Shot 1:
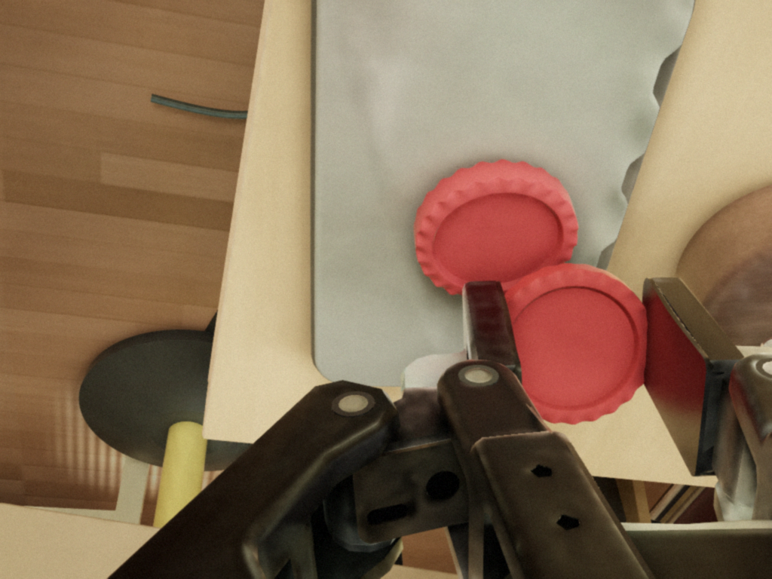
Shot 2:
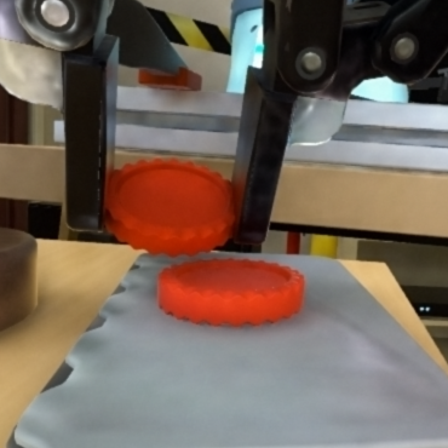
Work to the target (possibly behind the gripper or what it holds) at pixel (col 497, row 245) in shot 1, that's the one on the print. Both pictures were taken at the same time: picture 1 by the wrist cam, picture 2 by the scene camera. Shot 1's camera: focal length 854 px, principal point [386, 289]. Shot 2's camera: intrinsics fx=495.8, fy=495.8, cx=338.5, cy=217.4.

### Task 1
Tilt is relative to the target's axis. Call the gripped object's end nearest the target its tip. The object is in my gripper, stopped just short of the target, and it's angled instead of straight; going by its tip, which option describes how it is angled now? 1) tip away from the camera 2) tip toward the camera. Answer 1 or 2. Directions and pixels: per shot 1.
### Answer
1
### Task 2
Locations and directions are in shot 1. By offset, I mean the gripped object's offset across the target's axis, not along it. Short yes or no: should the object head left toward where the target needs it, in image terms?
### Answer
Yes
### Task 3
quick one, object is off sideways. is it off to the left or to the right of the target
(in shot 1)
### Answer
to the right
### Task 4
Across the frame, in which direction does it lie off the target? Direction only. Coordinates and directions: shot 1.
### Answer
right
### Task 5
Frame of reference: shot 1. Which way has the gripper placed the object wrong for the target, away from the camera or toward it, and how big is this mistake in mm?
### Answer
Away from the camera, 19.9 mm.
